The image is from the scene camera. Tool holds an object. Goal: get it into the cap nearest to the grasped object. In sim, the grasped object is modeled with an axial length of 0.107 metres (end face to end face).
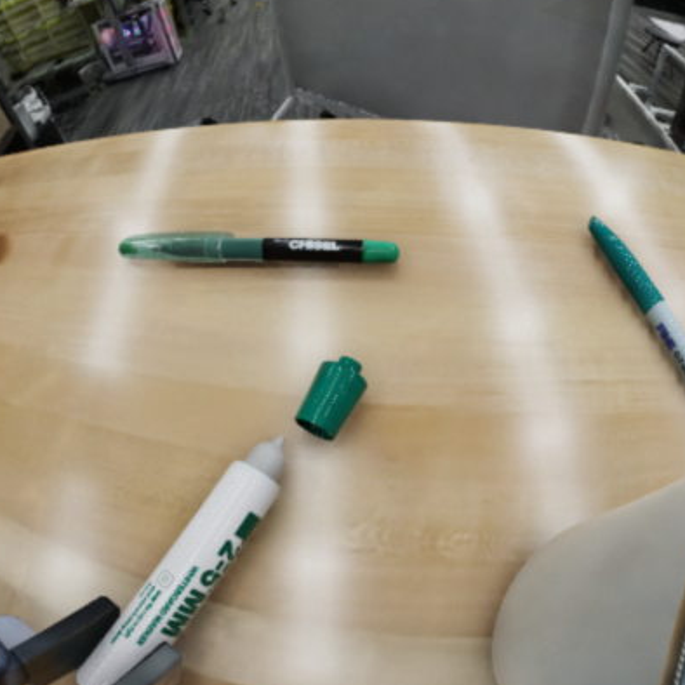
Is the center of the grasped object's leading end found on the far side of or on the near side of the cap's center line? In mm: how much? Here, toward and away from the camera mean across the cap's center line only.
Can't tell exactly from this view: somewhere between 7.0 mm to the near side and 4.0 mm to the far side. I'd look again from closer, or from another side.
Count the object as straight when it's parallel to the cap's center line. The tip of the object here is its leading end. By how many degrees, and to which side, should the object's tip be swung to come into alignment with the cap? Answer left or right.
2 degrees, left
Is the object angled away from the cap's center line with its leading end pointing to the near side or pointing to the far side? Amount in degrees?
Far side, 4 deg
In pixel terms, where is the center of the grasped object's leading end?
(283, 436)
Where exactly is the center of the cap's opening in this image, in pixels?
(313, 429)
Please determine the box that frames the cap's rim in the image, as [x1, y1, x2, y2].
[295, 418, 332, 440]
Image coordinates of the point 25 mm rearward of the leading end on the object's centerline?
(241, 499)
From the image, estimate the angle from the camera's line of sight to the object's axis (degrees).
76 deg
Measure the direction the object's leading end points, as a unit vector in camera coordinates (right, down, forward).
[0.53, -0.70, 0.49]
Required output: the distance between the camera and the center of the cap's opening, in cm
14.5 cm
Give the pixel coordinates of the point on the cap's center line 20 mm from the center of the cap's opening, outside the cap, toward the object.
(282, 482)
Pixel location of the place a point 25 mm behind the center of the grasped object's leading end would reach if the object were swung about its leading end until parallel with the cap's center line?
(243, 500)
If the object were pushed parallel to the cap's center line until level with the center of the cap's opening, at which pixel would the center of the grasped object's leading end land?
(293, 419)
